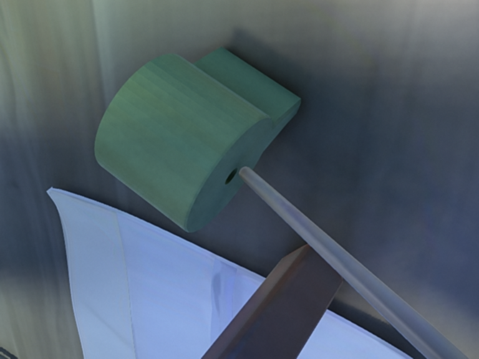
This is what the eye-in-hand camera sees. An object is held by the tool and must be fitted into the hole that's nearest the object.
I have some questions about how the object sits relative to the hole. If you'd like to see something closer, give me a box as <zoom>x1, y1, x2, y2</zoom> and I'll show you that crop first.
<zoom>190, 100, 320, 230</zoom>
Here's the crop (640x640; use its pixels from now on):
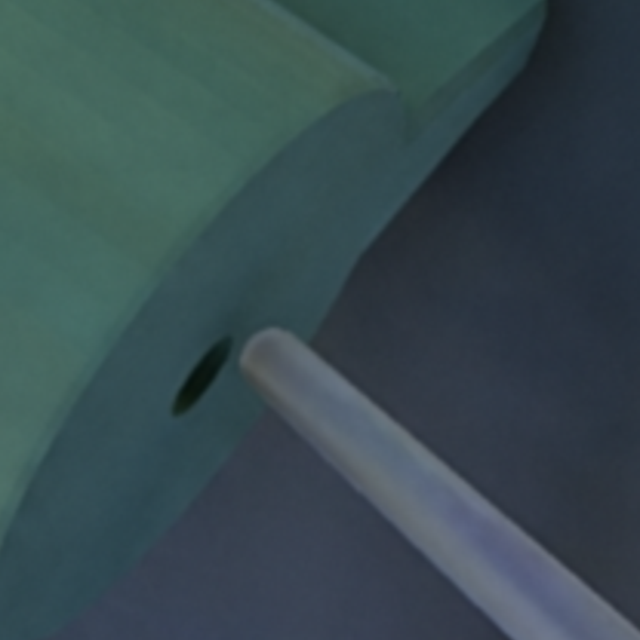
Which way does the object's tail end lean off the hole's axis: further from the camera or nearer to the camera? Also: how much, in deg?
nearer, 8°
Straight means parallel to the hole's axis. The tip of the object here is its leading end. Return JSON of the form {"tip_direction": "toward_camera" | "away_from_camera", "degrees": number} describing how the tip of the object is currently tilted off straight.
{"tip_direction": "away_from_camera", "degrees": 8}
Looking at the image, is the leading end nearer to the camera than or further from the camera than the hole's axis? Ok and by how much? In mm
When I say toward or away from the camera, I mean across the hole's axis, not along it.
nearer, 2 mm
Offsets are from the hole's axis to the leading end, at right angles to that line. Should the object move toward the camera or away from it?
away
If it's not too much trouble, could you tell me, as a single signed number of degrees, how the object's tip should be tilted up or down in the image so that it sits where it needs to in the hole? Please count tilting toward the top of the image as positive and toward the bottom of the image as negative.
-7°
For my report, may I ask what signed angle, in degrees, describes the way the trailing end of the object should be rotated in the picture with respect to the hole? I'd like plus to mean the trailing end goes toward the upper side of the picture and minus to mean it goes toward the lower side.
+7°
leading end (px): (251, 342)
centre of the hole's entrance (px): (202, 376)
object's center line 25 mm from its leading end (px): (553, 616)
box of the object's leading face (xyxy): [228, 316, 275, 367]
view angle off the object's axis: 69°
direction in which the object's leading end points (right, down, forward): [-0.69, -0.64, 0.35]
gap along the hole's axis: 2 mm
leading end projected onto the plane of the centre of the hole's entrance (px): (229, 326)
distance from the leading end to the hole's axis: 4 mm
